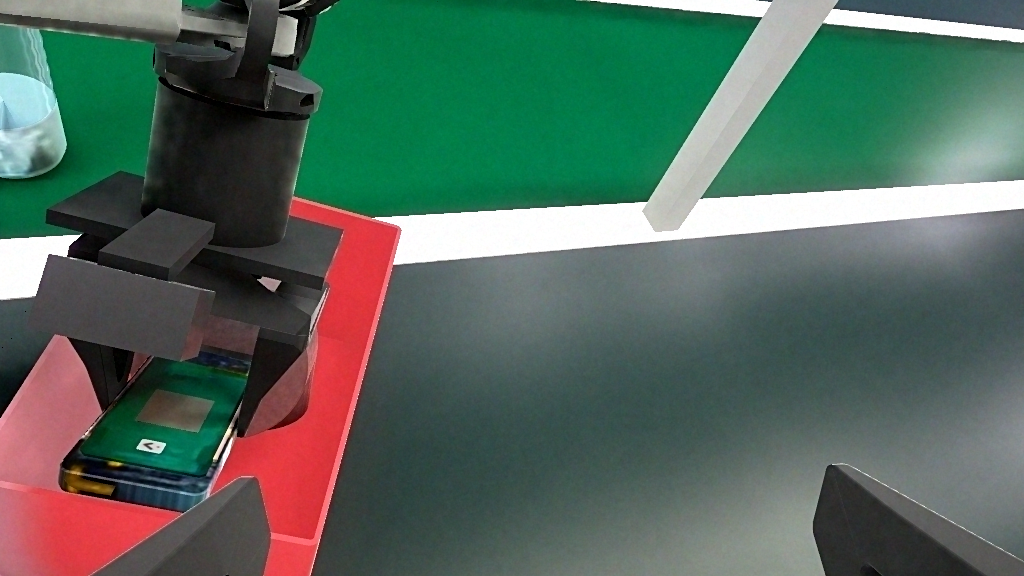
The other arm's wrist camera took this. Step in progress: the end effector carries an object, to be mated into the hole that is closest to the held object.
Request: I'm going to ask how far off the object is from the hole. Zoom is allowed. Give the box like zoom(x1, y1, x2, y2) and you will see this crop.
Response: zoom(0, 276, 300, 576)
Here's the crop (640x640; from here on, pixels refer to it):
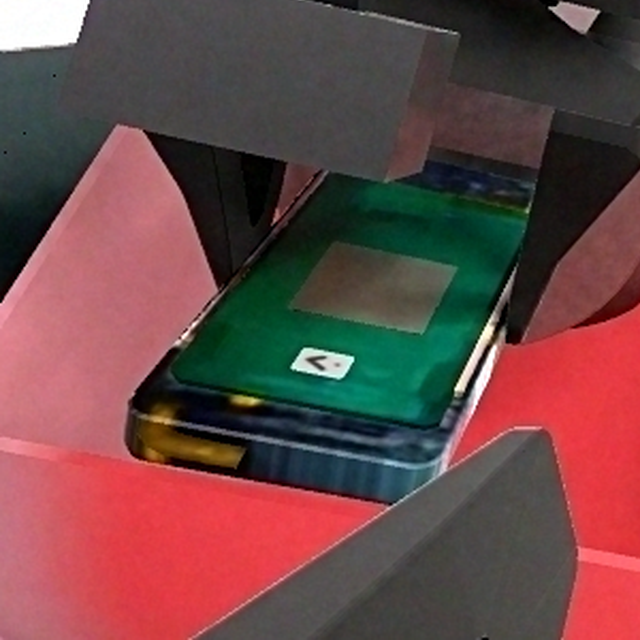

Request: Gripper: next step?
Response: Swing the object's back end 5.9° toward the top of the picture, pivoting on its leading end. Shift the object 3.1 mm toward the bottom of the picture. Then push it straight in.
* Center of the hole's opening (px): x=468, y=185
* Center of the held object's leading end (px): x=454, y=183
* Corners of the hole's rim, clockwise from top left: x=353, y=128, x=592, y=180, x=578, y=241, x=341, y=190
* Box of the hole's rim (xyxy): [341, 128, 592, 241]
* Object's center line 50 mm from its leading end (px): x=388, y=288
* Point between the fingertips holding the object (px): x=382, y=306
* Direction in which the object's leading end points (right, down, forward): [-0.10, -0.37, 0.92]
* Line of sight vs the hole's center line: 26.3°
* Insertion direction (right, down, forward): [-0.12, -0.27, 0.95]
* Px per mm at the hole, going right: 4.0
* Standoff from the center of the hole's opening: 6.0 mm
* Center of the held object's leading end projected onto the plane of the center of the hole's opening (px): x=461, y=174
